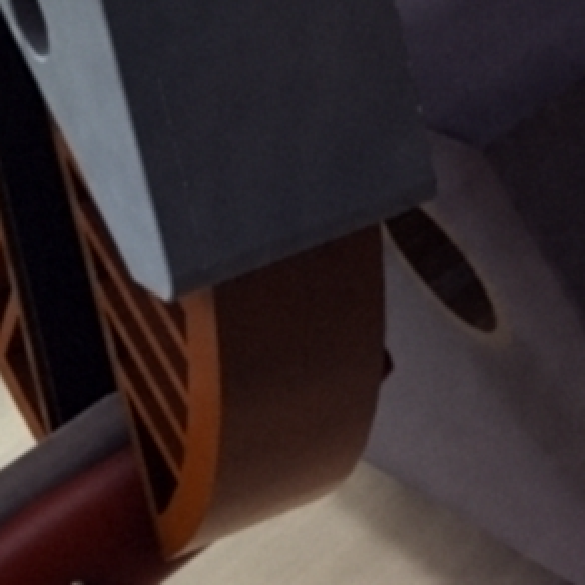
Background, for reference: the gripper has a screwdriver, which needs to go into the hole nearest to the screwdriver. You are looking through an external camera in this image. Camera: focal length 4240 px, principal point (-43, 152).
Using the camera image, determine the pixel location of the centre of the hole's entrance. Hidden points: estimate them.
(434, 259)
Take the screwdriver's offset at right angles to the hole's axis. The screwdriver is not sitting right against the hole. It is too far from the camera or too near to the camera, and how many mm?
Too near to the camera, by 6.6 mm.
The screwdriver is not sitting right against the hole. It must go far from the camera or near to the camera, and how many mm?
Far from the camera, by 6.6 mm.
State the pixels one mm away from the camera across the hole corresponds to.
2.1
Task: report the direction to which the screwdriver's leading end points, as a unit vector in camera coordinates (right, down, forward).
[0.82, -0.55, 0.14]
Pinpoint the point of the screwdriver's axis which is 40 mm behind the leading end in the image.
(72, 534)
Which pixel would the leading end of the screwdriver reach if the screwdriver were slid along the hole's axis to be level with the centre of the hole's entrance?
(459, 268)
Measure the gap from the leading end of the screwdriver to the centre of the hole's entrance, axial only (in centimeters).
1.19 cm
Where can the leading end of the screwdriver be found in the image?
(372, 329)
